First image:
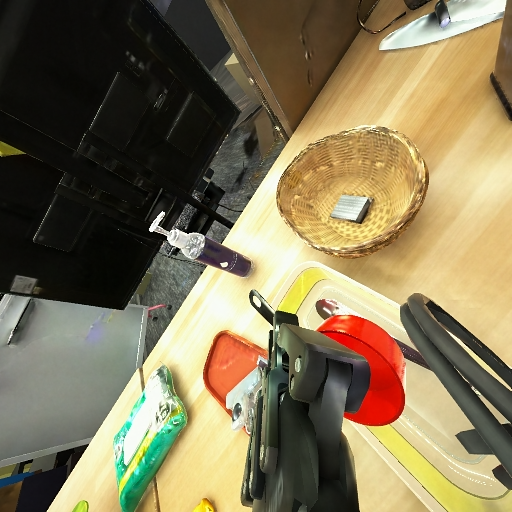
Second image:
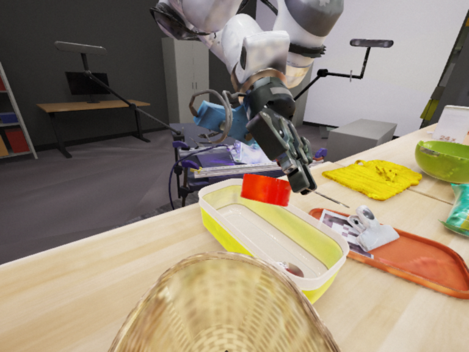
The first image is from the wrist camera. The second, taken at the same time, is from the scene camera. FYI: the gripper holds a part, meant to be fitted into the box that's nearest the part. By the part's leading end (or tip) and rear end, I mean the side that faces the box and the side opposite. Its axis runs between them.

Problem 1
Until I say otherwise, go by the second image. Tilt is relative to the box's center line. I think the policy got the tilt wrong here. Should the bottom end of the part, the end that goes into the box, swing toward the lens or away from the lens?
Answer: away
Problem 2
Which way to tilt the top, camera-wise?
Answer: Toward the camera.
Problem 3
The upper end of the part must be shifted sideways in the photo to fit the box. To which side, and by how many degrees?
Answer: Left, 4°
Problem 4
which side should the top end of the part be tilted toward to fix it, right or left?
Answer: left
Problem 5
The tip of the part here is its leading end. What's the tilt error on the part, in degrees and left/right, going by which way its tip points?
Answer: 4° left
